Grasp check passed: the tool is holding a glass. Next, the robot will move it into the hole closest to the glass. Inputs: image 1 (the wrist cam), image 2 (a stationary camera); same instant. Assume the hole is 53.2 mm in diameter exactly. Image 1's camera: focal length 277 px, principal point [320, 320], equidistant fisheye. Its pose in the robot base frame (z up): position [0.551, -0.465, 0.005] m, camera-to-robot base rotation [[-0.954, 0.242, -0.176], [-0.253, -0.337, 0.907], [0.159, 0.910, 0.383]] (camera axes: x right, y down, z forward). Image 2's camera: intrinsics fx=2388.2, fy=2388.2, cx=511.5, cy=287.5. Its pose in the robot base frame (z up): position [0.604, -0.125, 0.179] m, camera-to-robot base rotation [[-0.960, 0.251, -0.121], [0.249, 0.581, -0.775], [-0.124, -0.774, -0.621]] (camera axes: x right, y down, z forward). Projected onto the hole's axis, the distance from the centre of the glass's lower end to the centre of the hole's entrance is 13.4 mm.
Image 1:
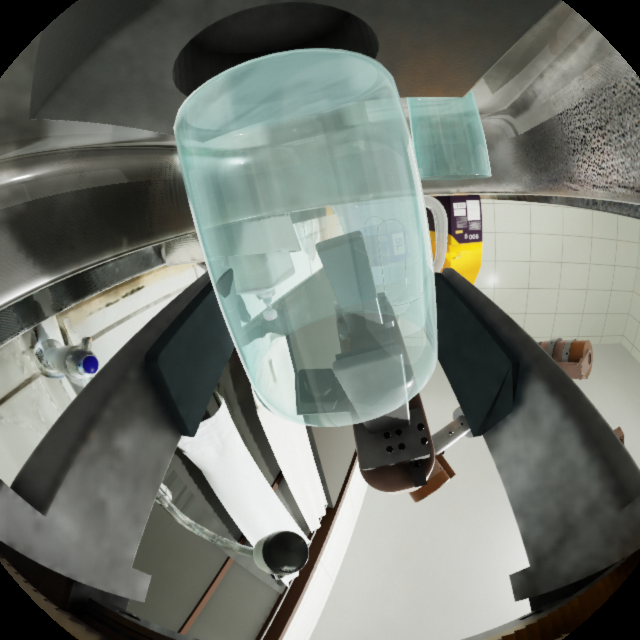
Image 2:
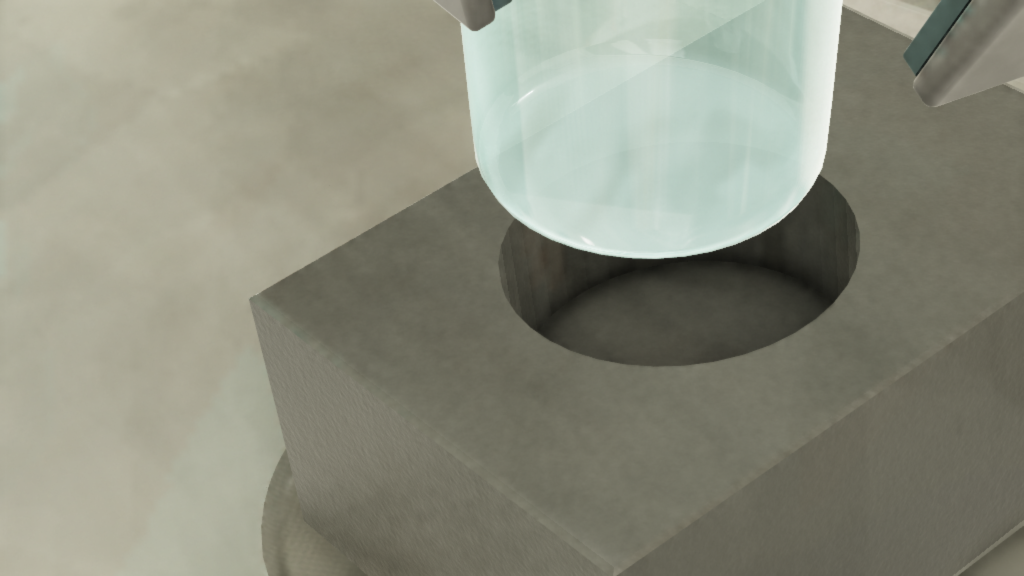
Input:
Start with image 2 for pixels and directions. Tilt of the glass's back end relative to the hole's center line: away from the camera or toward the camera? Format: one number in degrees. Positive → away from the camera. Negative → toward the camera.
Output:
-2

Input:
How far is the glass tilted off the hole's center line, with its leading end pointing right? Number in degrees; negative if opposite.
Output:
-5

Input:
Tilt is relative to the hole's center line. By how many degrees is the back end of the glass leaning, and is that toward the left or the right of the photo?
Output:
5°, toward the right.

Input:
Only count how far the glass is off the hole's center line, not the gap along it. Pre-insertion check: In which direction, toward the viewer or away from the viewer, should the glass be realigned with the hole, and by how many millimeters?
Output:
Toward the viewer, 5.5 mm

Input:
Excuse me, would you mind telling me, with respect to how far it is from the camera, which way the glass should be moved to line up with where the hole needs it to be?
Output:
Nearer the camera
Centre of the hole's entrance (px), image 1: [276, 65]
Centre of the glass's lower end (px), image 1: [281, 97]
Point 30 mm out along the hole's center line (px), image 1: [293, 164]
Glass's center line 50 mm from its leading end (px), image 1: [327, 289]
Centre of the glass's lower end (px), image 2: [649, 154]
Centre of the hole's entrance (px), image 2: [677, 247]
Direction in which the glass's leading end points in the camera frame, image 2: [0.04, 0.76, 0.65]
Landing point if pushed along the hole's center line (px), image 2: [657, 226]
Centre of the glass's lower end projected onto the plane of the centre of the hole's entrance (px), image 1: [274, 54]

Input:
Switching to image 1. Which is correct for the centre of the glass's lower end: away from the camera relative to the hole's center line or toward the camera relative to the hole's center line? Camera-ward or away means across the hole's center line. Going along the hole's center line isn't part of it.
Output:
Toward

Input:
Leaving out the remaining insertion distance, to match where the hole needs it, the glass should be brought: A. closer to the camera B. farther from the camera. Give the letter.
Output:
B
